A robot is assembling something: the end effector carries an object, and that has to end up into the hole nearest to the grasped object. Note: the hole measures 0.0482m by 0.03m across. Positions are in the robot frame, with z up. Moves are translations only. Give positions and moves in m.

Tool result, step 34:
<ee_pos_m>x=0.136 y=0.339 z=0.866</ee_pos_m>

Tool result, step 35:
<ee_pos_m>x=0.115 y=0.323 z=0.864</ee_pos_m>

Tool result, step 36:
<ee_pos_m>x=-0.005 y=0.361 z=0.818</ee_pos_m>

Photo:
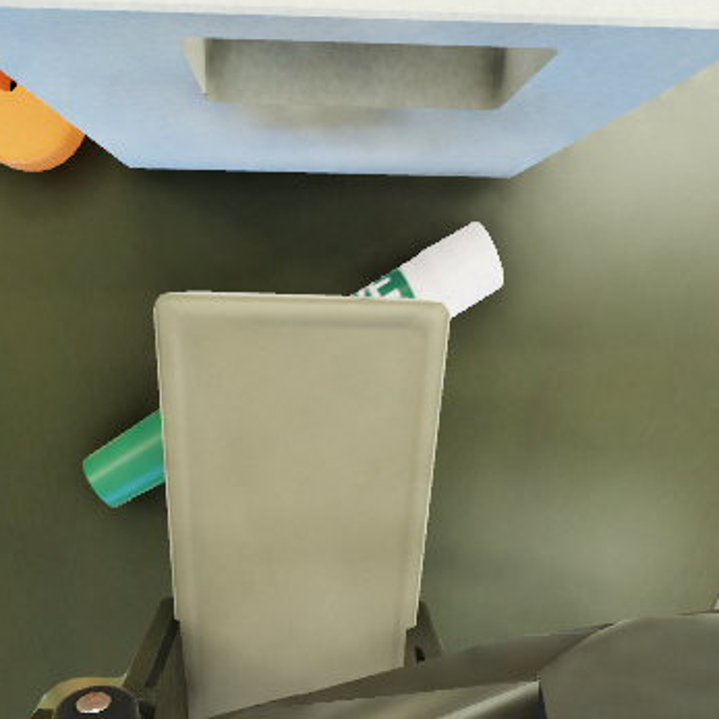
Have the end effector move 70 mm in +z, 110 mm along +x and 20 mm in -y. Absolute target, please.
x=0.105 y=0.341 z=0.888
